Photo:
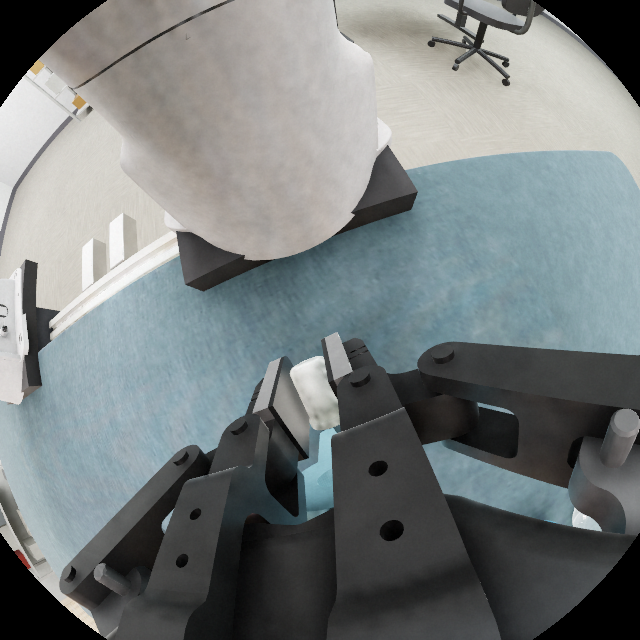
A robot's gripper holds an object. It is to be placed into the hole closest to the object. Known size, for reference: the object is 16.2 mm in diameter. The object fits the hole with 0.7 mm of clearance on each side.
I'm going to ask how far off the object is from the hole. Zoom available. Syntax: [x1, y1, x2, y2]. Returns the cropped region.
[270, 310, 460, 500]
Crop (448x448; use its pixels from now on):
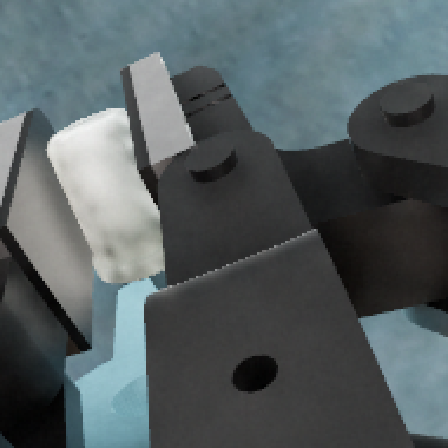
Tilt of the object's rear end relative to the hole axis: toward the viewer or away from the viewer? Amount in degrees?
toward, 10°
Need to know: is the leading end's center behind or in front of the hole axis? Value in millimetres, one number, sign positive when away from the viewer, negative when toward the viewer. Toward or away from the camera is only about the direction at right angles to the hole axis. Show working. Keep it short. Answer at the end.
Leading end at (146, 255), hole at (158, 387)
Gap along the axis ≈ 23.5 mm
Pushed straight in, it lands at (204, 378)
Its miss has a component of 9.8 px toward the viewer
Scale that way ≈ 2.36 px/mm
Offset = 9.8 / 2.36 = 4.2 mm
Final answer: -4.2
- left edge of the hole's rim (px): (110, 408)
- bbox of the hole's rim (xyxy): [110, 360, 207, 417]
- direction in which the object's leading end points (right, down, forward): [0.41, 0.91, 0.04]
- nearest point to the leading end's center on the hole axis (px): (101, 269)
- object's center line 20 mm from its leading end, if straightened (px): (95, 139)
